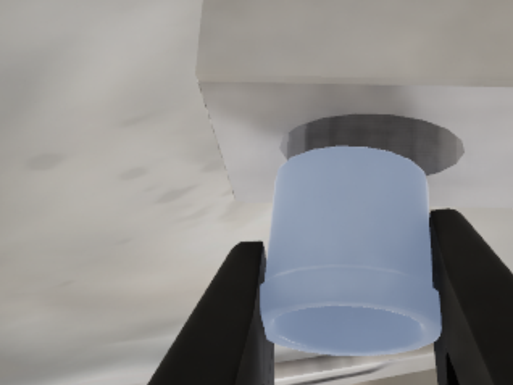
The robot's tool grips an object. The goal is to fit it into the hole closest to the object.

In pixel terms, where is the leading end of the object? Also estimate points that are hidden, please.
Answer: (351, 177)
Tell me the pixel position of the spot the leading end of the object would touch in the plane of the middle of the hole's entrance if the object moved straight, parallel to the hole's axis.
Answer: (352, 149)
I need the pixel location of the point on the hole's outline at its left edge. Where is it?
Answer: (279, 148)
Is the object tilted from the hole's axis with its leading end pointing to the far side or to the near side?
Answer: Far side
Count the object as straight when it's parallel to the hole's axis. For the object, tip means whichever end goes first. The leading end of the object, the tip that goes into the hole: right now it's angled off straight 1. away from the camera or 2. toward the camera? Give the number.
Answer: 1
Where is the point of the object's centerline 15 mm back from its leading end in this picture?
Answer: (347, 311)
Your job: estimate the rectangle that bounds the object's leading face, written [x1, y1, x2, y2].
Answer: [275, 143, 426, 207]
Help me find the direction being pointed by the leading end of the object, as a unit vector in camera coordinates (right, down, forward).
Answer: [0.03, -0.84, 0.54]
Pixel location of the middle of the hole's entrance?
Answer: (371, 150)
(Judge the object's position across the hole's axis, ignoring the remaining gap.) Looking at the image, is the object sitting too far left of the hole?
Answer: Yes
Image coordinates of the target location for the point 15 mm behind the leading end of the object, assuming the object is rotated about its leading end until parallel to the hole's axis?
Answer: (348, 314)
